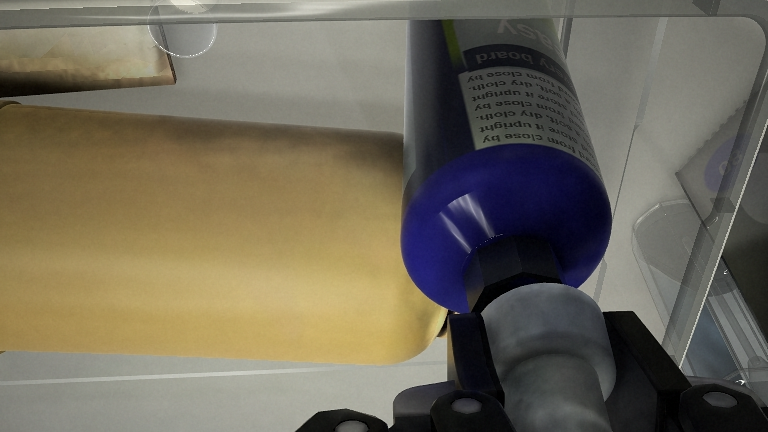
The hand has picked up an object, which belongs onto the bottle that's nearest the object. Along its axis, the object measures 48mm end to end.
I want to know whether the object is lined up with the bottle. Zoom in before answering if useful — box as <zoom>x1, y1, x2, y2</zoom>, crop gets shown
<zoom>400, 182, 650, 432</zoom>
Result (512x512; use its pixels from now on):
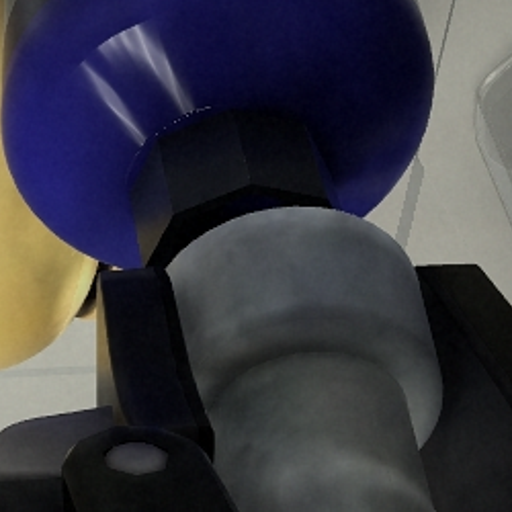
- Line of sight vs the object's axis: 45°
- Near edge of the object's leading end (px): [257, 208]
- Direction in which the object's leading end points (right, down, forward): [-0.02, -0.57, 0.82]
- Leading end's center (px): [282, 307]
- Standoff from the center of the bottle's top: 7.3 mm
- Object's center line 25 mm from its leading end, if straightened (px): [337, 511]

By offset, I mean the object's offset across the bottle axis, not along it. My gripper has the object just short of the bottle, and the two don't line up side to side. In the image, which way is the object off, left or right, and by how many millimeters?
Right, 2.1 mm

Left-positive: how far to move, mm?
2.1 mm
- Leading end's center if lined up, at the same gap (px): [262, 311]

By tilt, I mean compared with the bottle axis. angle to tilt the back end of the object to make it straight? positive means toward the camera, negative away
-5°

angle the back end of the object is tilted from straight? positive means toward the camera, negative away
+5°
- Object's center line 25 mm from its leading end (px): [330, 496]
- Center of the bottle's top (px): [249, 259]
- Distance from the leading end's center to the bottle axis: 2.1 mm
